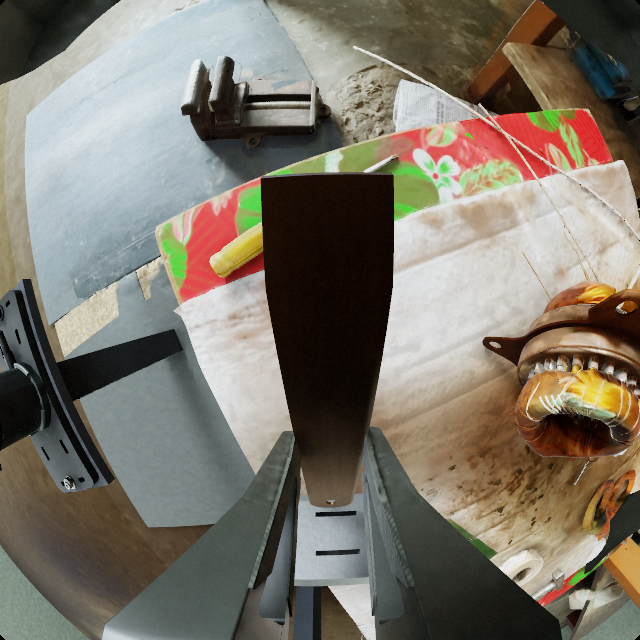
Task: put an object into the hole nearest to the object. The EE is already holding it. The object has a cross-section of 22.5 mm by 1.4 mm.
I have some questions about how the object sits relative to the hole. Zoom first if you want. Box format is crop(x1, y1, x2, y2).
crop(240, 420, 380, 560)
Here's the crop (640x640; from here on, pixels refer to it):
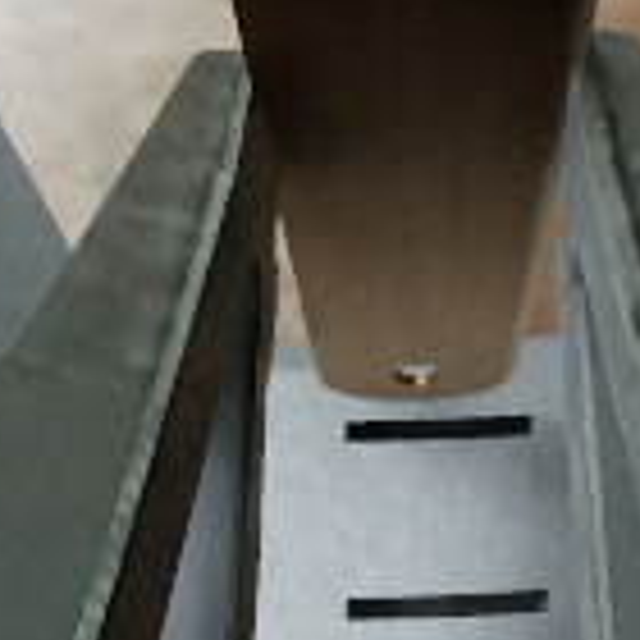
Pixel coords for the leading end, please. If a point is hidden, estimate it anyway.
(417, 396)
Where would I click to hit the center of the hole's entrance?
(439, 429)
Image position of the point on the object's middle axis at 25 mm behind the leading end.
(417, 341)
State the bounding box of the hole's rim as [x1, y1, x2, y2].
[344, 414, 535, 442]
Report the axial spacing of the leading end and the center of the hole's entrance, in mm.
10.7
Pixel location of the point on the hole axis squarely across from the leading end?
(441, 400)
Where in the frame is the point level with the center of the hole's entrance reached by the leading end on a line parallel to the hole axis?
(416, 425)
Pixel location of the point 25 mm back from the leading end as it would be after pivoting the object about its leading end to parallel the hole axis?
(420, 314)
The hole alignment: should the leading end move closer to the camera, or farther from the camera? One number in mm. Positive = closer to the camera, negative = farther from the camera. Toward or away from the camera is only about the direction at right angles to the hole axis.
0.5
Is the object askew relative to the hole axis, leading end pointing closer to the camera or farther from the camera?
farther
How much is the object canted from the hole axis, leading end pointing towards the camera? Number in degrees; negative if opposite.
-8
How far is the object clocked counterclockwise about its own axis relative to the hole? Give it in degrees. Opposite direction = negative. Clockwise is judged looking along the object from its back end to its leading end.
-1
